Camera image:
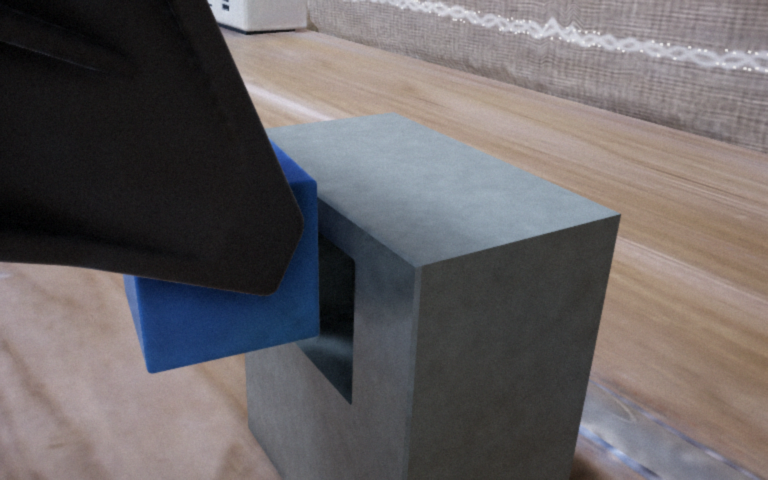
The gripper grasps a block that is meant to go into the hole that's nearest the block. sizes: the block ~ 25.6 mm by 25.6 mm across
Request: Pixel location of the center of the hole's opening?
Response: (314, 299)

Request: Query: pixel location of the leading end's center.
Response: (292, 230)

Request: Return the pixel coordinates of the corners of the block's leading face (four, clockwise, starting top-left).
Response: (265, 131), (318, 180), (321, 337), (272, 267)

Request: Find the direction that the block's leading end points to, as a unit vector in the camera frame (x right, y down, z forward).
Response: [0.91, -0.16, 0.39]

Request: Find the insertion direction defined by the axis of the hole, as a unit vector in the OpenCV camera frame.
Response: [0.85, -0.20, 0.49]

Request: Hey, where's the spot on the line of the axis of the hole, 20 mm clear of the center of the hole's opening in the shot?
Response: (201, 329)

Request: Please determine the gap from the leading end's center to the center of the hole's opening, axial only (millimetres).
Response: 4.1

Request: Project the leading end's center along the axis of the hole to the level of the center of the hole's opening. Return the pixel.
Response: (315, 225)

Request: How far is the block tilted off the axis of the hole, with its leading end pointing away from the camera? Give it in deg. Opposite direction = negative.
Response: -6

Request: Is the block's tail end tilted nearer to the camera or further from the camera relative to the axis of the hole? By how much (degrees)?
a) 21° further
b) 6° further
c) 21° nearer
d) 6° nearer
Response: b

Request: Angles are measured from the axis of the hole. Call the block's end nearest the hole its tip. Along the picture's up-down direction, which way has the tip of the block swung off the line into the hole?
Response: Downward

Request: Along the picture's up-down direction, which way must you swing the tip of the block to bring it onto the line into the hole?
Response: Upward

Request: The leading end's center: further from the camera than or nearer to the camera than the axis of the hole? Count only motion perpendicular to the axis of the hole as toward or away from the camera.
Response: nearer

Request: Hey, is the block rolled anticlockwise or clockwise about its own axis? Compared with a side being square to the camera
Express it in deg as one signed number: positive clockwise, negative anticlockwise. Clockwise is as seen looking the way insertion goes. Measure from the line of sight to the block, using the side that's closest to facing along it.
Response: 25
